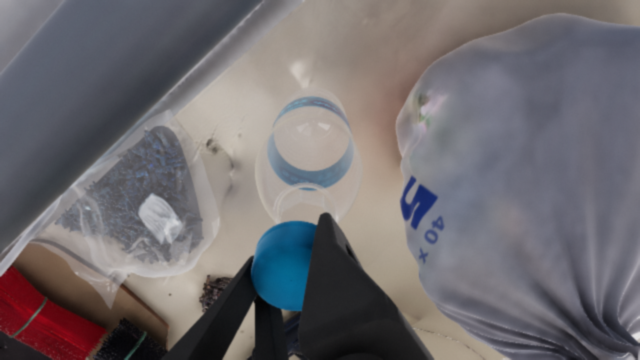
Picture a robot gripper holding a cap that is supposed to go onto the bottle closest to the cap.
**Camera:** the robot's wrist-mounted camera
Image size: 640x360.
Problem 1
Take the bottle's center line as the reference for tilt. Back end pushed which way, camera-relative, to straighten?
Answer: Toward the camera.
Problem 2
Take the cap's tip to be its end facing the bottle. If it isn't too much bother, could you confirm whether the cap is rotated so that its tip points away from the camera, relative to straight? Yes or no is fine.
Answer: No
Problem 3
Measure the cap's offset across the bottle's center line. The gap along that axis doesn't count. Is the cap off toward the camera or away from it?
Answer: away
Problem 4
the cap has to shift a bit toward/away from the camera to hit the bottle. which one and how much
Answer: toward, 2 mm
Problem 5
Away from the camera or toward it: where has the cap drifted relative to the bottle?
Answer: Away from it
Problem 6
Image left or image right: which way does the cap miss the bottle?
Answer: Image left
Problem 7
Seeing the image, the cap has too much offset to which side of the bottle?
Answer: The left
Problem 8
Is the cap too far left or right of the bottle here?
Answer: left
